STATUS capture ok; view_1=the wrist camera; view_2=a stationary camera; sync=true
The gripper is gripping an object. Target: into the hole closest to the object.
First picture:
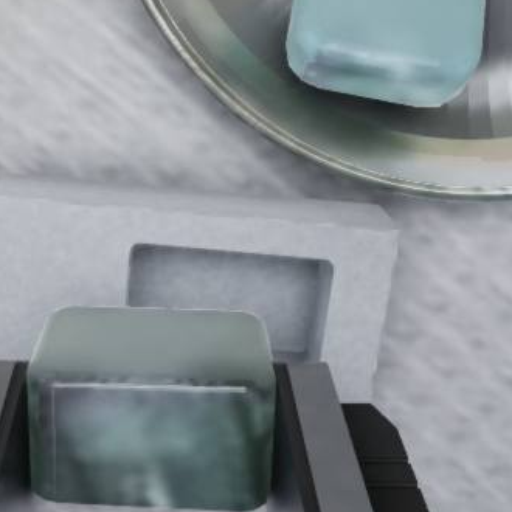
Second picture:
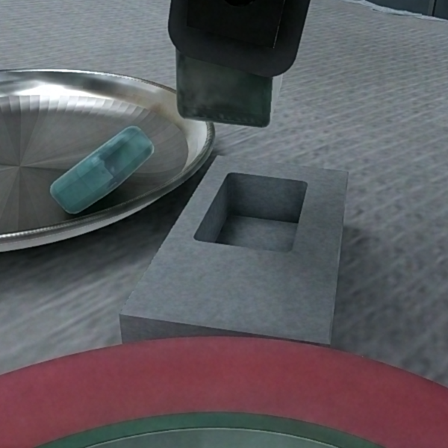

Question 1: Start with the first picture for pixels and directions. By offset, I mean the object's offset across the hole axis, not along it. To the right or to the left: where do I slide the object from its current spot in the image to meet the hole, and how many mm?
To the right, 12 mm
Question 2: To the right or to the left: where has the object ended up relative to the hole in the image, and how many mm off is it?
To the left, 12 mm
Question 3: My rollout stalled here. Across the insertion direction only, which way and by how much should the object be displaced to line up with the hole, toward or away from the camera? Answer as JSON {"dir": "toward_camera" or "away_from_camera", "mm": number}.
{"dir": "away_from_camera", "mm": 5}
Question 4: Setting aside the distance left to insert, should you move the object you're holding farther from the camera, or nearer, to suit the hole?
Farther
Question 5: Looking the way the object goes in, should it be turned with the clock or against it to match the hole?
With it
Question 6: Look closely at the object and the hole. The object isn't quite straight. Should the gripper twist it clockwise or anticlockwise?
clockwise
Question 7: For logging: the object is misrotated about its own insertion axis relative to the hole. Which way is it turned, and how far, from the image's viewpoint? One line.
counterclockwise 4 degrees
